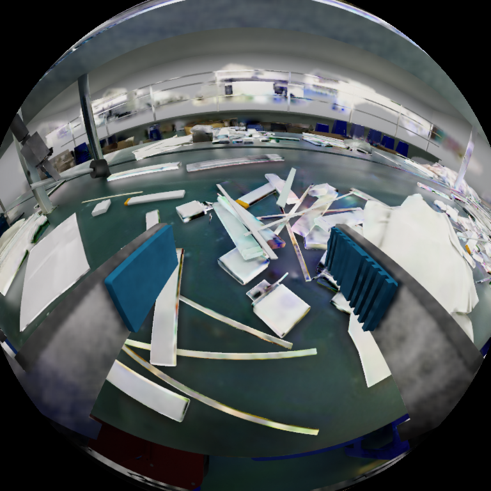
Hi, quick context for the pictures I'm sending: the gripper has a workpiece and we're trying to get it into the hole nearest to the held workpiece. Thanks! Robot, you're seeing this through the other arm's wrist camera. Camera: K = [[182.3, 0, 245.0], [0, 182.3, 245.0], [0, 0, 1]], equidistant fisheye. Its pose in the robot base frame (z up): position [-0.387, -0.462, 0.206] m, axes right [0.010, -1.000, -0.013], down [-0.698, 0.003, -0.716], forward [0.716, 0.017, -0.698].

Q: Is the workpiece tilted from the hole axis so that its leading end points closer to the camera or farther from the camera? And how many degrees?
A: Farther, 3 degrees
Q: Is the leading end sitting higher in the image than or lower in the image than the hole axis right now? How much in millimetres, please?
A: Unclear from this view: somewhere between 11.0 mm higher and 5.0 mm lower. A closer look or another angle would help.
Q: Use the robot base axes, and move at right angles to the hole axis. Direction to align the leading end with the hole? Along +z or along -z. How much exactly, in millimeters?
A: Unclear from this view: somewhere between 9.0 mm -z and 8.0 mm +z. I'd look again from closer, or from another side.
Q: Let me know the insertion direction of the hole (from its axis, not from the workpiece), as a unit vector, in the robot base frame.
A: [0.90, -0.30, -0.33]
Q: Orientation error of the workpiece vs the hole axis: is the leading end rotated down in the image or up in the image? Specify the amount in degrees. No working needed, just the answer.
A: Up, 1 degree
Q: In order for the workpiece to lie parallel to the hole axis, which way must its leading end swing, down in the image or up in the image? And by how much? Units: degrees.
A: Down, 1 degree
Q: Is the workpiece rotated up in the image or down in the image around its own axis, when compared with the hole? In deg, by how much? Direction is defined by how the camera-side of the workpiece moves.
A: Can't tell exactly from this view: probably between 24 degrees up and 20 degrees down. A closer look or another angle would help.
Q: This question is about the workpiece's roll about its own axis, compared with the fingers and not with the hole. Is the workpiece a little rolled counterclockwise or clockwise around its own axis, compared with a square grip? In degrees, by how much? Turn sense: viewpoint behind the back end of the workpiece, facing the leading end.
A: Can't tell exactly from this view: somewhere between 24 degrees clockwise and 20 degrees counterclockwise. A closer look or another angle would help.
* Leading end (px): (90, 169)
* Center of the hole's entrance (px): (92, 169)
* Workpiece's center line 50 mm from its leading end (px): (79, 172)
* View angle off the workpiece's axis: 62 degrees
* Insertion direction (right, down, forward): [0.31, -0.39, 0.87]
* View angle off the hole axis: 64 degrees
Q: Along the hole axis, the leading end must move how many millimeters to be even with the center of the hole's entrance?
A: Unclear from this far: probably 0 to 58 mm. A closer look would help.
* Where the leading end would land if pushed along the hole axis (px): (92, 169)
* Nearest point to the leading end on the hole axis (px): (91, 169)
